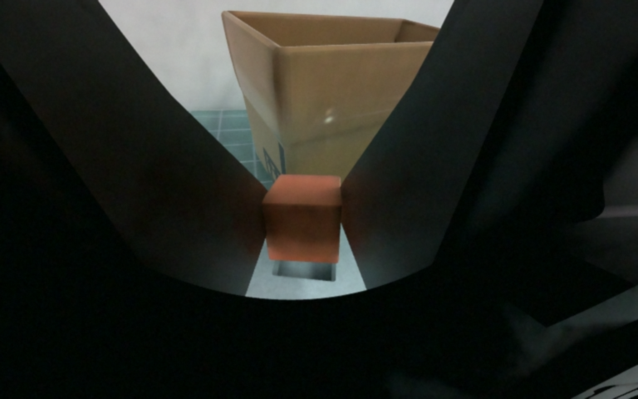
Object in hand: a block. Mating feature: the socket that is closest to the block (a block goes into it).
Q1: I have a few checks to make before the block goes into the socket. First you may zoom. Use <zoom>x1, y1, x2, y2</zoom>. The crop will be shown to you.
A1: <zoom>230, 140, 410, 320</zoom>
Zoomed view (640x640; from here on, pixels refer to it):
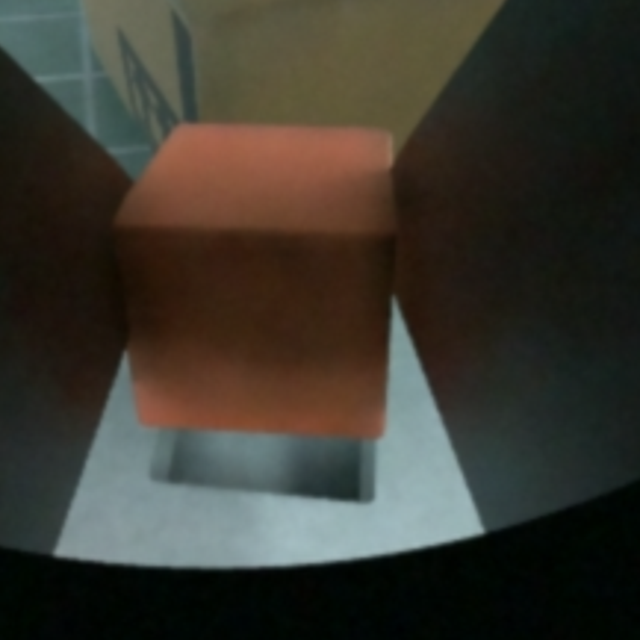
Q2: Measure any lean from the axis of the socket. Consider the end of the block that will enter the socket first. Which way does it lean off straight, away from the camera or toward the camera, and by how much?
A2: Toward the camera, 21°
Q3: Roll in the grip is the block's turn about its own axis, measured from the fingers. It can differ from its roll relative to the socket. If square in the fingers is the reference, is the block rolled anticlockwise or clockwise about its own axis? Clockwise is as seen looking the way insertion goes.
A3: Clockwise
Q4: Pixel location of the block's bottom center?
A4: (275, 354)
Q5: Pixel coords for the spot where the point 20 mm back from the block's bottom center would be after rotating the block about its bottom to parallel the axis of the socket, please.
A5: (280, 286)
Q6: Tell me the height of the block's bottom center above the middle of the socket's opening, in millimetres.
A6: 13
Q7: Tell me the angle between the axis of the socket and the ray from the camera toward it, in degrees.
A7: 26
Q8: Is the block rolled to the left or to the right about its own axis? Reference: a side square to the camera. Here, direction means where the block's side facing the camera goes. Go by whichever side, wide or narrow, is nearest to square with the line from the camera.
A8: Left
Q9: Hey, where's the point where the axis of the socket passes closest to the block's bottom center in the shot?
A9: (277, 353)
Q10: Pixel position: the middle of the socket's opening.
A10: (274, 387)
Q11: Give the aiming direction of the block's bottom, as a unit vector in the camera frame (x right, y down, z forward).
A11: [0.00, 0.88, 0.48]
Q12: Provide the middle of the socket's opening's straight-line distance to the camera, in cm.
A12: 12.4 cm
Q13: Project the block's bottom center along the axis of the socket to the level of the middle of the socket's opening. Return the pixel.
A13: (272, 388)
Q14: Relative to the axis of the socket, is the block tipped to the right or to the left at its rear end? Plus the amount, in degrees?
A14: 5° left
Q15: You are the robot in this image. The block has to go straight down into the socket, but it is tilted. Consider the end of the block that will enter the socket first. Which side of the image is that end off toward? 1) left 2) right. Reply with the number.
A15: 2
